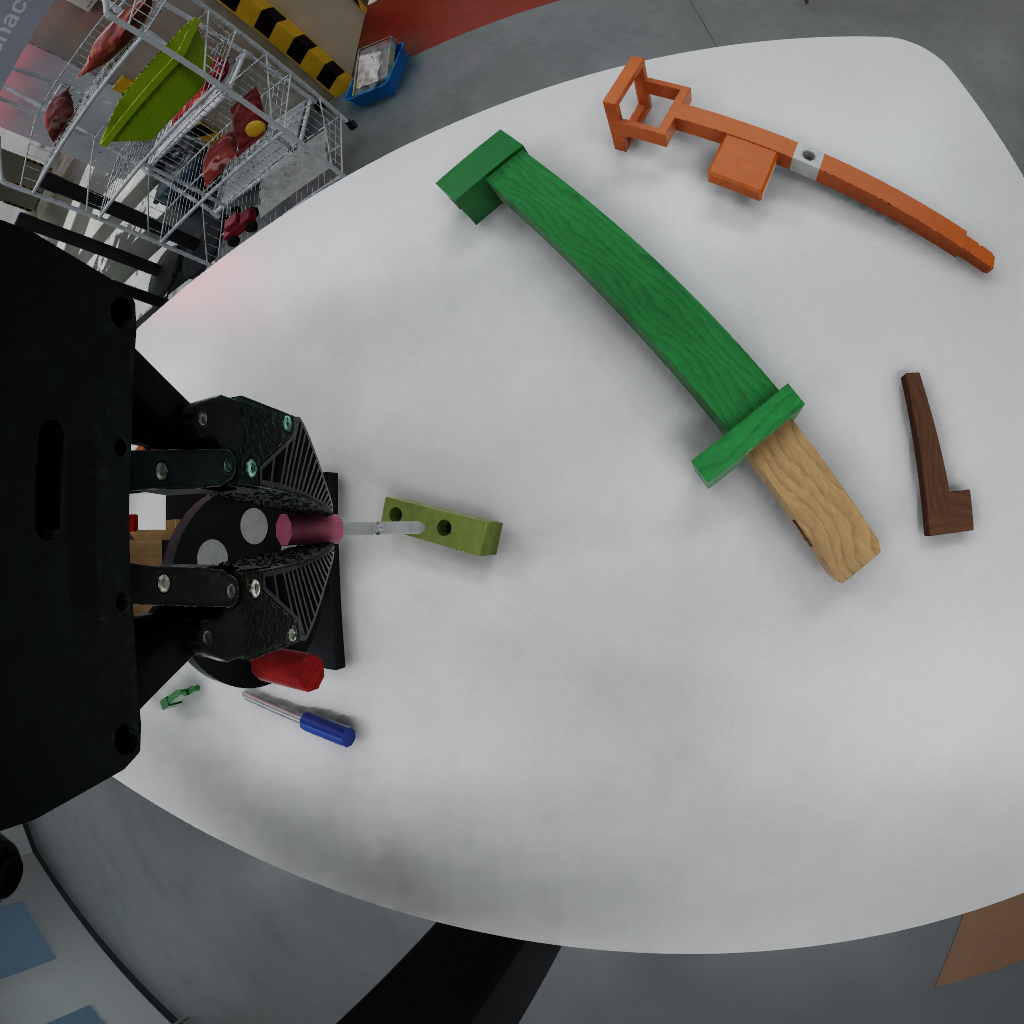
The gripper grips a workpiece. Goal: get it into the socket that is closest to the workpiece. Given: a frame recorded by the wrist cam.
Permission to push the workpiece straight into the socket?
Not yet. Swing the workpiece's tail end 10° to the near side, pivoting on its leading end. Then guide it straight in.
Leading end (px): x=423, y=527
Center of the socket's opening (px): x=444, y=527
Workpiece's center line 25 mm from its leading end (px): x=386, y=528
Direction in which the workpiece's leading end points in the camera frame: [0.53, 0.01, 0.85]
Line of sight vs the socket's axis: 30°
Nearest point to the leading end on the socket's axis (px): x=423, y=527
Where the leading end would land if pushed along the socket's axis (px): x=443, y=527
